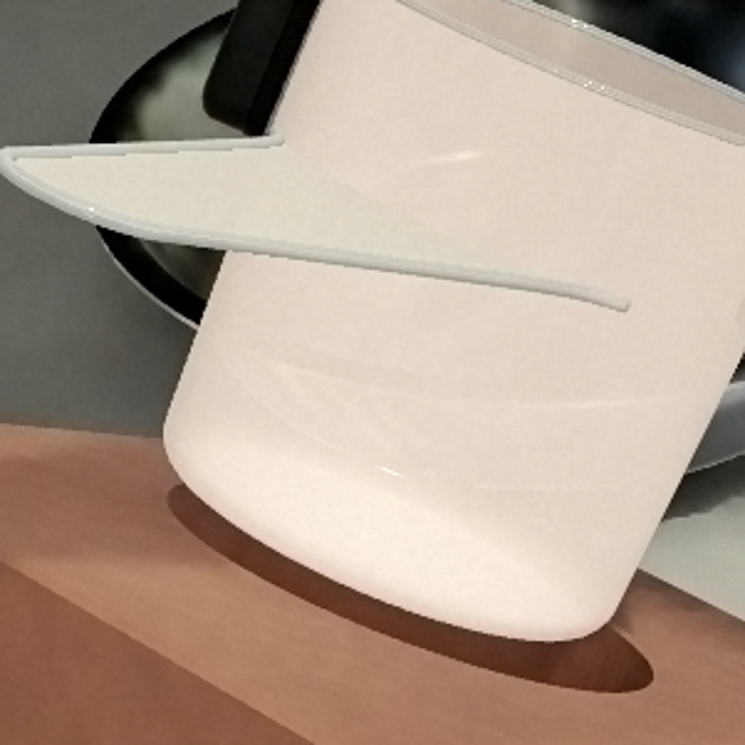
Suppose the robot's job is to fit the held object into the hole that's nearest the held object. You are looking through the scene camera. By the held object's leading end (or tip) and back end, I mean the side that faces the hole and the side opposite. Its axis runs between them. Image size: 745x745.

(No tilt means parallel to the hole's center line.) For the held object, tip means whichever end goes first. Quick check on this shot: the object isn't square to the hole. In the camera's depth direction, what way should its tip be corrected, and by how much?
Toward the camera, 2°
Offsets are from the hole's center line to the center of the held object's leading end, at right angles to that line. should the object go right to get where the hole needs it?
yes
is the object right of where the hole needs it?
no
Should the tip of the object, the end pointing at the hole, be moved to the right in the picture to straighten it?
Yes
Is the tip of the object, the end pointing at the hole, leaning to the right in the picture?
No
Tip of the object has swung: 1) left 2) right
1
